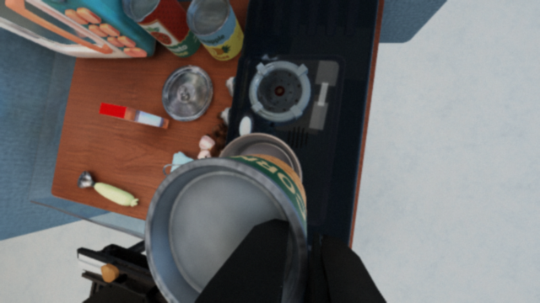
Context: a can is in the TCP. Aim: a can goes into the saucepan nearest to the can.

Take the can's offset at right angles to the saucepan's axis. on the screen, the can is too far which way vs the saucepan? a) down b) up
a
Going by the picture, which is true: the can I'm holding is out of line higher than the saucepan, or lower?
lower
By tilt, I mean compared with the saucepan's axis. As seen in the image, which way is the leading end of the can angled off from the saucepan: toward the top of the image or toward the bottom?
top
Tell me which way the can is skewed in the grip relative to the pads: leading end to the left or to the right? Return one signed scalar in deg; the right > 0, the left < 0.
1.0
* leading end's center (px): (258, 199)
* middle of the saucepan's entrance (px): (255, 178)
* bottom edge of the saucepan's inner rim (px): (255, 221)
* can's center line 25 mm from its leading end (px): (245, 214)
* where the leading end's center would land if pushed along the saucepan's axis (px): (271, 186)
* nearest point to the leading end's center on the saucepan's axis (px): (236, 186)
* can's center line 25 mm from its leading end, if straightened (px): (247, 211)
